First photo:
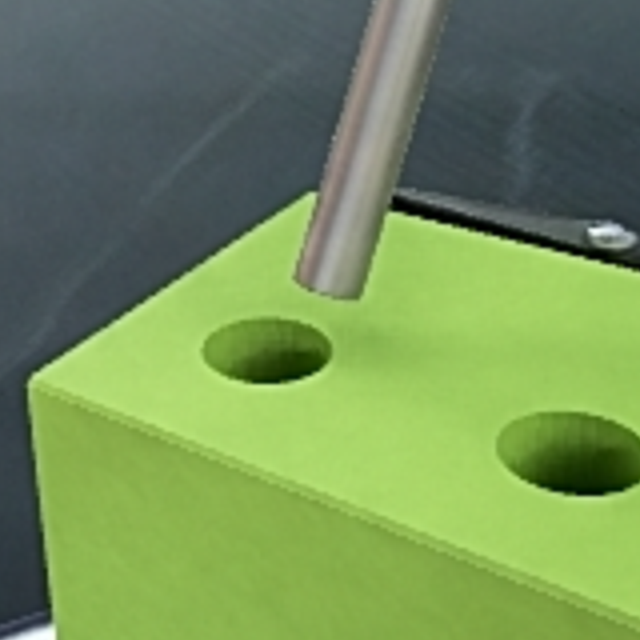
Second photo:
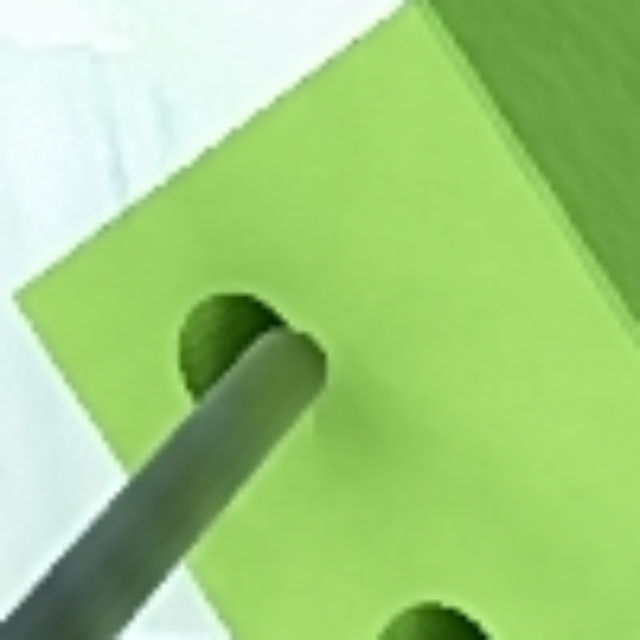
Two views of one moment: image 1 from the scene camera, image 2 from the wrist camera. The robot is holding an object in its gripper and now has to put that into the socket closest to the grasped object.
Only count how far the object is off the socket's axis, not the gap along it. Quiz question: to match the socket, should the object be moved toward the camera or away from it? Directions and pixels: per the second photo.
Away from it
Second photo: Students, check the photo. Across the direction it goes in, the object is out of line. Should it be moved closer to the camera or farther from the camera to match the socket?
Farther
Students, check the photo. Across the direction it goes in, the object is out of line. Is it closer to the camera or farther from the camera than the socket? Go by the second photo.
Closer
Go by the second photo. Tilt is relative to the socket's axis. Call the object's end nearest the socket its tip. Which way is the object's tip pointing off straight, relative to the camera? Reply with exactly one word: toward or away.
away
